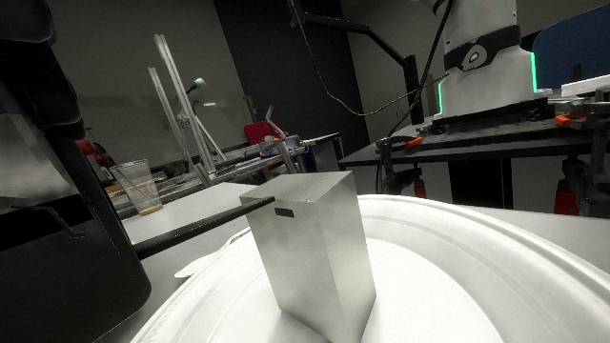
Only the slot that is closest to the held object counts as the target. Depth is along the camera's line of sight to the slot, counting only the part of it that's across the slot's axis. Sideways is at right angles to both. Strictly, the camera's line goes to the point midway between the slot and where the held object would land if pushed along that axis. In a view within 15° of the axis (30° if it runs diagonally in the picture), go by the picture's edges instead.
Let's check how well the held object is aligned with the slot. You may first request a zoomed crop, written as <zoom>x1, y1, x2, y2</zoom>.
<zoom>200, 160, 320, 280</zoom>
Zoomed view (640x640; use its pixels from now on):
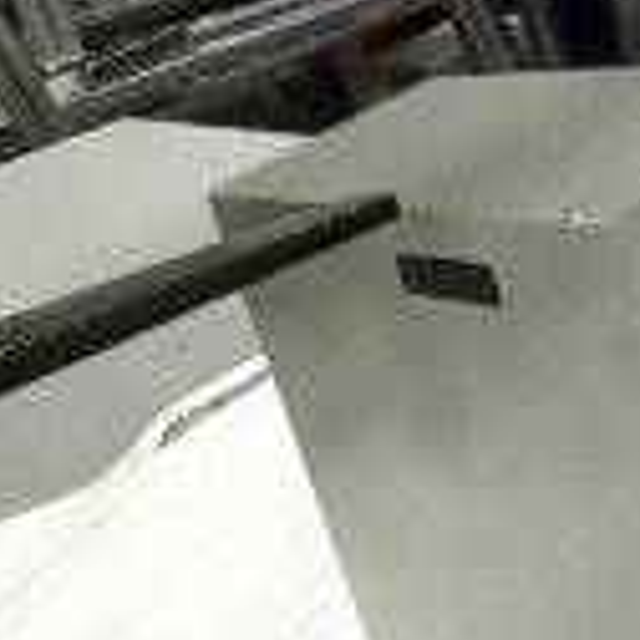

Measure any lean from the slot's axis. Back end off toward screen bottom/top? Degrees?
Toward screen top, 8°

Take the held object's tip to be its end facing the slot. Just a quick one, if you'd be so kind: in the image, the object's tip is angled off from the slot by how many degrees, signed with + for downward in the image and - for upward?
+8°

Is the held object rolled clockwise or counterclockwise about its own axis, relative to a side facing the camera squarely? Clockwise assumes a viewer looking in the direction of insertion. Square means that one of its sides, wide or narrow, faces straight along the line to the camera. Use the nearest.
Clockwise

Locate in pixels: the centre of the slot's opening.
(446, 279)

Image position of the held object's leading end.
(379, 203)

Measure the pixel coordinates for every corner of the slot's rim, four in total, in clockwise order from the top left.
(392, 252), (490, 263), (504, 308), (405, 293)

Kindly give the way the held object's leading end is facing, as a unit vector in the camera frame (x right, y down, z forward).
[0.62, -0.19, 0.76]

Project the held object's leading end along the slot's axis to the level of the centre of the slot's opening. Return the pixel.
(400, 190)

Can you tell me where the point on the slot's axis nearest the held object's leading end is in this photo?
(426, 293)
